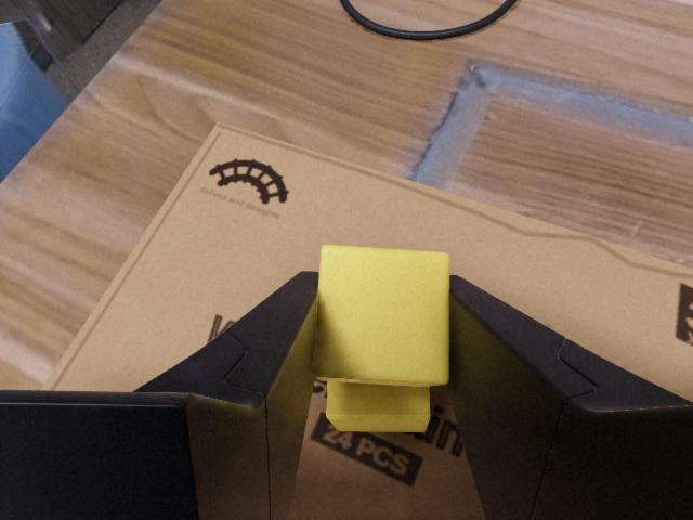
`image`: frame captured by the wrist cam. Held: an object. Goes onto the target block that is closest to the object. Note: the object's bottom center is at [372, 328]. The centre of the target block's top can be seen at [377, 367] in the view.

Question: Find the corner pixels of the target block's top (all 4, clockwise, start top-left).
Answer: [328, 319], [426, 318], [431, 420], [324, 419]

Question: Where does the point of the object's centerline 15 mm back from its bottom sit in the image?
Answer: [378, 319]

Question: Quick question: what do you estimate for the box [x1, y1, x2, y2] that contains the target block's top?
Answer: [324, 318, 431, 420]

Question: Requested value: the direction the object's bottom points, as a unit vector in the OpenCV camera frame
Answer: [-0.04, 0.26, 0.97]

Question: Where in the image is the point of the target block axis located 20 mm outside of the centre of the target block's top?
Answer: [373, 345]

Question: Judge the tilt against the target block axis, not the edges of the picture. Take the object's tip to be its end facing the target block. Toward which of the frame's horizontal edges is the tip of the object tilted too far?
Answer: Toward the top edge

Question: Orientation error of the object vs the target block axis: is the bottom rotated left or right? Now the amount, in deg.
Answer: 8 deg left

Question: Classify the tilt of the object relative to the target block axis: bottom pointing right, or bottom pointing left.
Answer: Left

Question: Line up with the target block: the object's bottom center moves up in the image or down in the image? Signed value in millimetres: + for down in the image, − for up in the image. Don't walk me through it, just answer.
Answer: +6

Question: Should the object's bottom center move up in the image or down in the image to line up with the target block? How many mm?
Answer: 6 mm down

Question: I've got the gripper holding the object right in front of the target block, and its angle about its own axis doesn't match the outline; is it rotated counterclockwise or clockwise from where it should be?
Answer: It's rotated 2° clockwise from where it should be.
